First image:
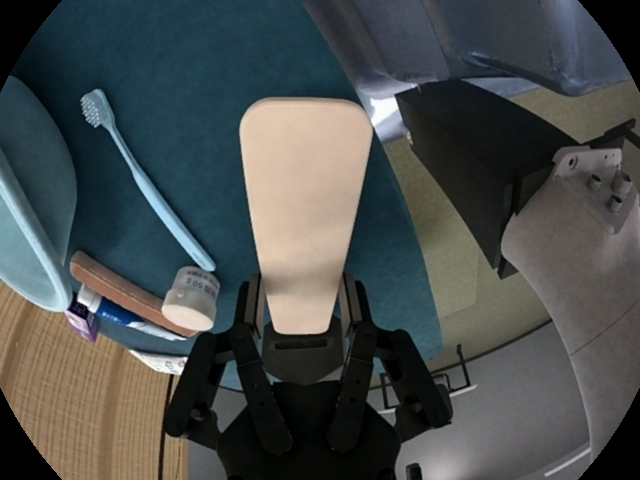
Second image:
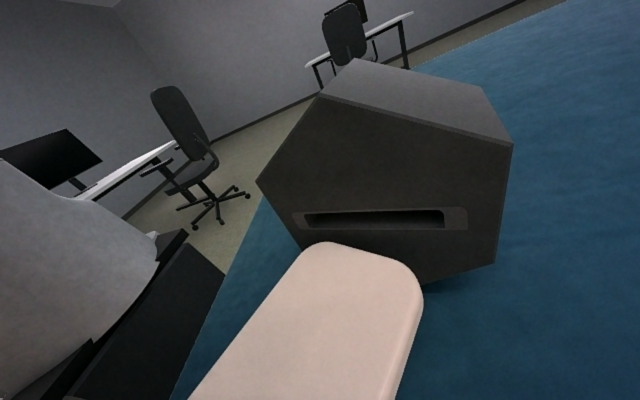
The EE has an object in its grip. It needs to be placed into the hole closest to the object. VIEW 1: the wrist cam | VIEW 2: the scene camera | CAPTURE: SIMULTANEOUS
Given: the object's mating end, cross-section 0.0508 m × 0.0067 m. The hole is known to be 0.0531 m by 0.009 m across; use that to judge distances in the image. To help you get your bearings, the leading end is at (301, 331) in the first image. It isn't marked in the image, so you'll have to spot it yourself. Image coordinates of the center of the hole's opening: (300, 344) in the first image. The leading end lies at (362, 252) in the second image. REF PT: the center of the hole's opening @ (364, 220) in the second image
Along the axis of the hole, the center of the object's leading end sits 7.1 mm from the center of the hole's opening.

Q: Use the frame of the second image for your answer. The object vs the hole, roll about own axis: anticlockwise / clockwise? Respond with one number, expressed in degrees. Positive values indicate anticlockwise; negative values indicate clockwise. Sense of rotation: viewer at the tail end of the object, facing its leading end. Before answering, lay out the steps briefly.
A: Across its leading end, its midline runs from (326, 242) to (410, 266)
Matched to the hole, that would run from (325, 241) to (411, 267)
So it's rolled about 2° anticlockwise
=> +2
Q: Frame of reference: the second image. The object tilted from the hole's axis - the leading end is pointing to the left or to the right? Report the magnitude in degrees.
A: Right, 15 degrees
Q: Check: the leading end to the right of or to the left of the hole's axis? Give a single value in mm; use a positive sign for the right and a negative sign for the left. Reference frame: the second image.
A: +2.1
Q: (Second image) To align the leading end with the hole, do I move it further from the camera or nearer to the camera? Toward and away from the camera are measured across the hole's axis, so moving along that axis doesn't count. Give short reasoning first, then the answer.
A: The second image: leading end at (362, 252), hole at (364, 220)
The first image: leading end at (301, 331), hole at (300, 344)
Let g be the gap along the axis, d the offset away from the second image's camera, and s the offset to the right in the second image
s ≈ 2.1 mm
In the second image it looks 12.7 mm out along the axis: 0.75 g + 0.66 d - 0.01 s = 12.7
In the first image it looks 8.6 mm across the axis (right is positive): 0.86 d - 0.5 s = 8.6
Solving: g = 7.1 mm, d = 11.2 mm
=> Nearer
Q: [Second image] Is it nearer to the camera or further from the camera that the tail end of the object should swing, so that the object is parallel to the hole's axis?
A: Nearer
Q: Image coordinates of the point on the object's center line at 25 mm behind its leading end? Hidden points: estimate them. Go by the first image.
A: (301, 321)
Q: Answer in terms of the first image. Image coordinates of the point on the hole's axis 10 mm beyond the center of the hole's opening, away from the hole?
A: (297, 341)
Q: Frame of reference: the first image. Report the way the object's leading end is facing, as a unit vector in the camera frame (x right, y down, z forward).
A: [-0.07, 0.68, 0.73]
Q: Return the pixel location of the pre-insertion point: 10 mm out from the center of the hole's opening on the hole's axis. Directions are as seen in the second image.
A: (359, 240)
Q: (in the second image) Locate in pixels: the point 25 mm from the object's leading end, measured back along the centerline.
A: (328, 311)
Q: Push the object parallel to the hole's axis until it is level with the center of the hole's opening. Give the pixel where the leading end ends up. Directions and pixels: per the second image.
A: (365, 238)
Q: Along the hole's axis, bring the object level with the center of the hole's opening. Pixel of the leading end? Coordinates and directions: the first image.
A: (303, 334)
